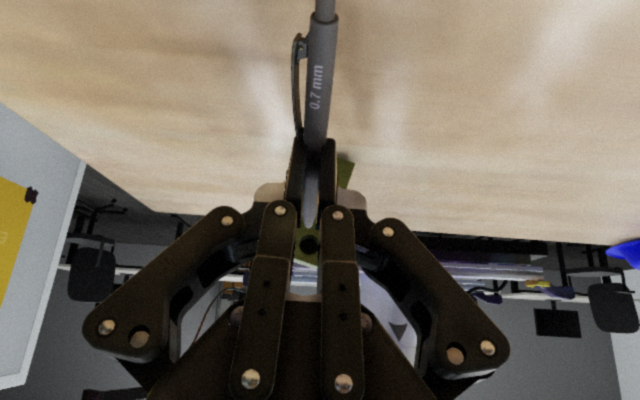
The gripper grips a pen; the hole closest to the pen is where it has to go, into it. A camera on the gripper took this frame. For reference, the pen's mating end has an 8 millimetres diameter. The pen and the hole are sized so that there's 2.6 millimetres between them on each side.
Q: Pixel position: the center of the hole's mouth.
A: [309, 244]

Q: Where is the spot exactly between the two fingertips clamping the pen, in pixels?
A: [313, 152]

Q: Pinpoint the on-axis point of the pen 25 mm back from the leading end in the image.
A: [309, 202]

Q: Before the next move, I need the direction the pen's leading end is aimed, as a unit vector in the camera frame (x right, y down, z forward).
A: [-0.05, 0.57, 0.82]

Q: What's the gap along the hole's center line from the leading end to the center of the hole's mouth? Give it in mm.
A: Unclear when looking along the axis: roughly 5 to 30 mm. A side view would settle it.

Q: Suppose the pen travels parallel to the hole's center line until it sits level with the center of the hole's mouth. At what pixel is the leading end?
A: [307, 233]

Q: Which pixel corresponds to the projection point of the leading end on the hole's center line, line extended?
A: [310, 238]

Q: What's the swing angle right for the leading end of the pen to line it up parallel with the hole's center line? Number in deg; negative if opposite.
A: 0

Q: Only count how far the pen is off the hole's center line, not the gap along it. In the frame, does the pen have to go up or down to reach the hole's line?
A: It has to go down in the frame.

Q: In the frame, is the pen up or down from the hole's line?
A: It's up from the line in the frame.

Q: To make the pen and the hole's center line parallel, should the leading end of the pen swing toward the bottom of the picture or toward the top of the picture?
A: Up

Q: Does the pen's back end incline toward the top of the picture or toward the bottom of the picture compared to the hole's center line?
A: Up

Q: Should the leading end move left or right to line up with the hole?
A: Right

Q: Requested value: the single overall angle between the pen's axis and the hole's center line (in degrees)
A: 18
